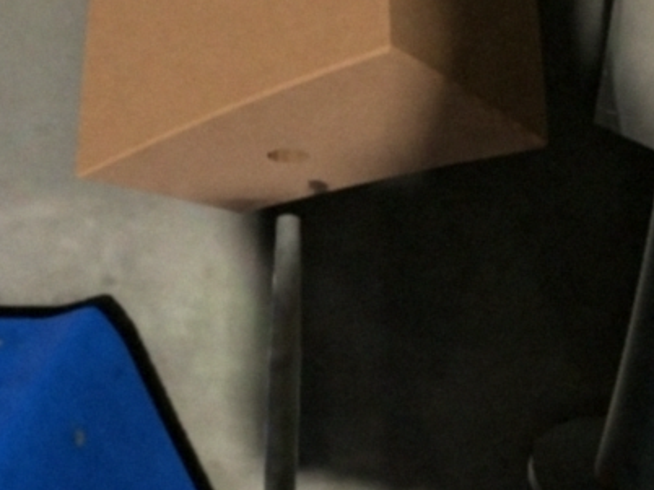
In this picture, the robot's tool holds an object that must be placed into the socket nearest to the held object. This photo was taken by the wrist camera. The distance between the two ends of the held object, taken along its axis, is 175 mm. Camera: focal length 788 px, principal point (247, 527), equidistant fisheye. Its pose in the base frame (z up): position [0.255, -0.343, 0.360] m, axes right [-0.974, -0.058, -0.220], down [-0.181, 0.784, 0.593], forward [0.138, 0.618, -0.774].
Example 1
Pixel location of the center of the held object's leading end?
(288, 219)

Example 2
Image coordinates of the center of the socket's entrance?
(288, 156)

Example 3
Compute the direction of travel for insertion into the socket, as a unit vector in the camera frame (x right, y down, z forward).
[0.02, -0.99, -0.13]

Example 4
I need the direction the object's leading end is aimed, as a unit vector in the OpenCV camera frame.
[0.04, -1.00, -0.03]

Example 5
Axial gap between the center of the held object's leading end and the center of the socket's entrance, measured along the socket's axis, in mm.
10.2 mm

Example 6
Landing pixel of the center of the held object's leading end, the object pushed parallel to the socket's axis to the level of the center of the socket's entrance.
(289, 150)

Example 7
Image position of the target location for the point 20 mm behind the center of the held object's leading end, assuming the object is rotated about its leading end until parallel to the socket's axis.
(286, 363)

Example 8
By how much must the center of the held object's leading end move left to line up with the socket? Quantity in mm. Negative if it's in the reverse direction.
0.2

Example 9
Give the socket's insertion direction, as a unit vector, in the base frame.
[0.14, -0.86, -0.49]

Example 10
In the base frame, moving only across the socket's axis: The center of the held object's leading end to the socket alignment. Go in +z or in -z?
-z

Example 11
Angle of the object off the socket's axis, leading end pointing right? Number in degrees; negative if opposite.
1

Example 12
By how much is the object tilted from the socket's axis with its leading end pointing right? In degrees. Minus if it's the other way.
1

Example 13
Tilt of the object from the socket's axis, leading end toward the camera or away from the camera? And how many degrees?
6 degrees away

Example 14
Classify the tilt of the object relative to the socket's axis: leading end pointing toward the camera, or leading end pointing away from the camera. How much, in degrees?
6 degrees away

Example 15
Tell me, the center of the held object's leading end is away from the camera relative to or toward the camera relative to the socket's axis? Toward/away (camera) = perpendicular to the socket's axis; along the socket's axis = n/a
Toward

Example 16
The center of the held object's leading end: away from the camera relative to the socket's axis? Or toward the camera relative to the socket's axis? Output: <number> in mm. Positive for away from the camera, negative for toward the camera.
-2.5

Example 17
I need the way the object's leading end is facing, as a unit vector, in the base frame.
[0.14, -0.81, -0.57]
